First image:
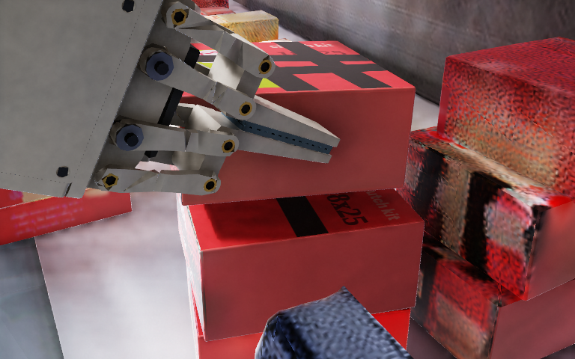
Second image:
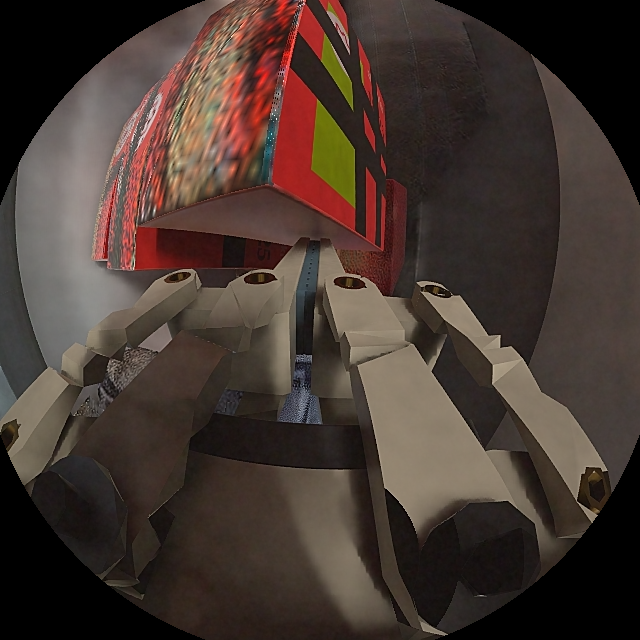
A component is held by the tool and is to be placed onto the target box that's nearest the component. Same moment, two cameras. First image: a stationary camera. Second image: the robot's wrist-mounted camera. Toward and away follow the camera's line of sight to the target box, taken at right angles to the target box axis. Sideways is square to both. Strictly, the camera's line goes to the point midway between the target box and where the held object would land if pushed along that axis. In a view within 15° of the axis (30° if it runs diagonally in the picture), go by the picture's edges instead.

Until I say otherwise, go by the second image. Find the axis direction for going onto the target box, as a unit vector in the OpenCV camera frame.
[-0.89, -0.18, 0.42]
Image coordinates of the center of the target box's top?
(247, 169)
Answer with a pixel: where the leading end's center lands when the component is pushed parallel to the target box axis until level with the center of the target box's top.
(244, 142)
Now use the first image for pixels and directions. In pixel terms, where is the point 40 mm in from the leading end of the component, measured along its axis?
(272, 90)
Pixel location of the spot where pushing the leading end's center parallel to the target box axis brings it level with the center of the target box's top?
(270, 175)
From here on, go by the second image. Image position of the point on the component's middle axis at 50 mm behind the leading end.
(351, 117)
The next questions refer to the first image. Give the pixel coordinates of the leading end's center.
(270, 156)
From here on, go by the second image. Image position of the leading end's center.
(260, 137)
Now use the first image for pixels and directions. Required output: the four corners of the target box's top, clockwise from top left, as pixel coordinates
(172, 156), (349, 138), (426, 221), (198, 251)
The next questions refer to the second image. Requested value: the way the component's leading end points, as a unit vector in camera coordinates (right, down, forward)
[-0.91, -0.14, 0.39]
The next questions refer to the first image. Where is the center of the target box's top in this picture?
(287, 185)
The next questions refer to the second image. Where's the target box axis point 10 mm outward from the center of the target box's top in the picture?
(260, 166)
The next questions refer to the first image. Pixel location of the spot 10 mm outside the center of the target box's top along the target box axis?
(287, 169)
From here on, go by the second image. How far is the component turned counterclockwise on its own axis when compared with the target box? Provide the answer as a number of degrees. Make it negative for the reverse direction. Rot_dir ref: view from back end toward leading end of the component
+1
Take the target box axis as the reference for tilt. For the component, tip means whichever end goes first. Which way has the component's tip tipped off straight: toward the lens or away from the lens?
Toward the lens, by 3°.
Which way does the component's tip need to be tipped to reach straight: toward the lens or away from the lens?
Away from the lens, by 3°.
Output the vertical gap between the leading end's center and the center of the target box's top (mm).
12 mm
